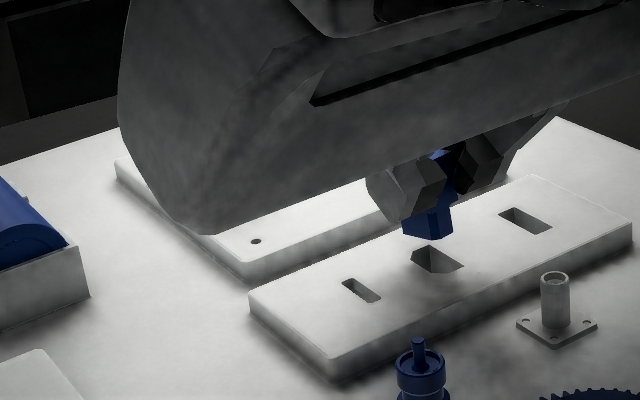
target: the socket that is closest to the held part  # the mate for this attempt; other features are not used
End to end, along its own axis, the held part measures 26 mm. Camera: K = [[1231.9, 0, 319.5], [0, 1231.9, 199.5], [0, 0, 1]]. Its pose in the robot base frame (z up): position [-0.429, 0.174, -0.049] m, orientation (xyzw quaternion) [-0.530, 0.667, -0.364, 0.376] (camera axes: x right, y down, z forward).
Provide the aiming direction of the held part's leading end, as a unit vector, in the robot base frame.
[-0.13, -0.05, -0.99]

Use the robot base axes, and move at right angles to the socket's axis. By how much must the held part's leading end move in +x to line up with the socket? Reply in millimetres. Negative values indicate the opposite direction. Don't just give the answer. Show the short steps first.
Move right ≈ 1.7 mm, along [-0.19, -0.98, 0.00]
Move away from the camera ≈ -1.4 mm, along [0.98, -0.19, 0.00]
x: 1.7 × -0.19 + -1.4 × 0.98 = -1.7 mm
Answer: -1.7

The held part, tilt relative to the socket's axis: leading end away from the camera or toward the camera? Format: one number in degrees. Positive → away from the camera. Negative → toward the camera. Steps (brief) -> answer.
If it were straight, the held part would be seen about 61° from end-on
It's seen about 68° from end-on
Its upper end leans 68 - 61 = 7° away from the camera, so its leading end points toward the camera
Answer: -7

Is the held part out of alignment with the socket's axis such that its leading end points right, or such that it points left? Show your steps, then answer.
Leading end at [425, 232]
10 mm back along its center line: [421, 203]
If it were straight, that would be at [423, 204]
The difference has a component of 2.3 px left
At about 3.24 px/mm, that's 2.3 / 3.24 = 0.7 mm
Its upper end leans asin(0.7 / 10) = 4° that way, so its leading end points right
Answer: right

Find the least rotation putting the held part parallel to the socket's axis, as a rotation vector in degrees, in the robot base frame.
[3, -7, 0]

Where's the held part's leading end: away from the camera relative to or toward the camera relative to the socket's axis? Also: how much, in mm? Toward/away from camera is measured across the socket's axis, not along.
away, 1.4 mm

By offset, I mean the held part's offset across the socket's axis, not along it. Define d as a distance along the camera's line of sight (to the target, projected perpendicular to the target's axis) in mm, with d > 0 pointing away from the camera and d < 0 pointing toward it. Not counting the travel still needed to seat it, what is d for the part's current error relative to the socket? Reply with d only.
1.4

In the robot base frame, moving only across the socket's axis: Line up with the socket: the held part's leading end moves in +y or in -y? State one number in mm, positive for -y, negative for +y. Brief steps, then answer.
Move right ≈ 1.7 mm, along [-0.19, -0.98, 0.00]
Move away from the camera ≈ -1.4 mm, along [0.98, -0.19, 0.00]
y: 1.7 × -0.98 + -1.4 × -0.19 = -1.4 mm
Answer: 1.4

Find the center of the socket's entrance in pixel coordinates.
[433, 260]

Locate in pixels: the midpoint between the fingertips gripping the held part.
[431, 188]

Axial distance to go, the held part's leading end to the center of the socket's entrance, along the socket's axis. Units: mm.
9.4 mm

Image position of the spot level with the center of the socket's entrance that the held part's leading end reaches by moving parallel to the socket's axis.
[428, 258]
